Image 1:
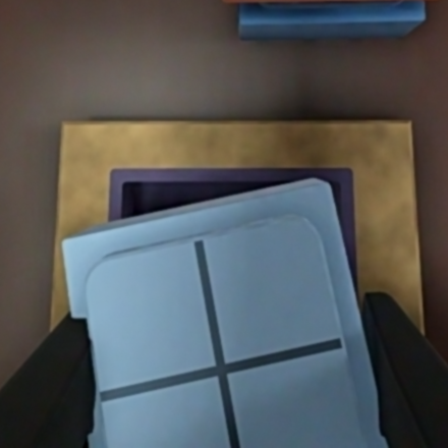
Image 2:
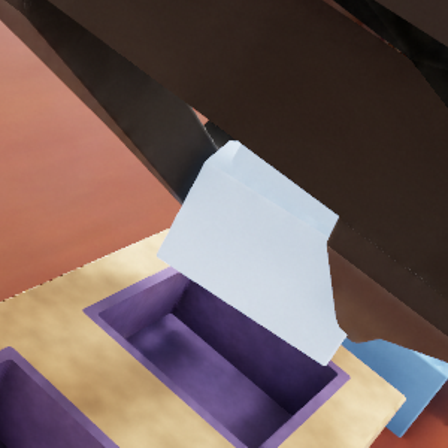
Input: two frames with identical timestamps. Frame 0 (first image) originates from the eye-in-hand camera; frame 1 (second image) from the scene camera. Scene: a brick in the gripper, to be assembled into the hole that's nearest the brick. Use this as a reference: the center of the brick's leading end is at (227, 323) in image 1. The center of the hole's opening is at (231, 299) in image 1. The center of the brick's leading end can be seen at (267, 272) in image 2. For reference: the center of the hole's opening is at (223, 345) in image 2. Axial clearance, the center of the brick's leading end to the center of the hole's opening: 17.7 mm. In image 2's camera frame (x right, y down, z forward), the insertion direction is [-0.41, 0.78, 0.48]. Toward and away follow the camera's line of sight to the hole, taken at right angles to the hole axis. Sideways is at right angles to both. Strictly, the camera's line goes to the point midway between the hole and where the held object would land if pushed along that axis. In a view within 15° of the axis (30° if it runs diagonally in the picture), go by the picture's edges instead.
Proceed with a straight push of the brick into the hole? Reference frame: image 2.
No. Twist the brick 11.5° clockwise, as seen from its back end. Then push it straight in.
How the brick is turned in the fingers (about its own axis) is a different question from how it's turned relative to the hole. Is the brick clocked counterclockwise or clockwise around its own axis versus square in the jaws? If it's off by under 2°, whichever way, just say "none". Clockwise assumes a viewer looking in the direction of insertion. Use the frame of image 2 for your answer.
Counterclockwise
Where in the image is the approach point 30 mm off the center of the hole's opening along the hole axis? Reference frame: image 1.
(227, 343)
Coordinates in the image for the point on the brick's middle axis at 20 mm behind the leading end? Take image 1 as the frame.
(222, 360)
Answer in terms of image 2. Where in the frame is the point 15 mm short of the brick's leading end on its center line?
(309, 203)
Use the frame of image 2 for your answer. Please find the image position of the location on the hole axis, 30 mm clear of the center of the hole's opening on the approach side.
(303, 217)
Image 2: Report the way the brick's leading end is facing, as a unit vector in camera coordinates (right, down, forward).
[-0.41, 0.78, 0.47]
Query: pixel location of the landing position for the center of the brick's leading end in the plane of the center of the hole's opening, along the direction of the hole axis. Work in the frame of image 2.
(222, 345)
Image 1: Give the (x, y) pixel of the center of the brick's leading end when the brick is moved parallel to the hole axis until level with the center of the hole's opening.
(230, 300)
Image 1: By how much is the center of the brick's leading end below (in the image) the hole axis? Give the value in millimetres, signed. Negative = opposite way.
0.1
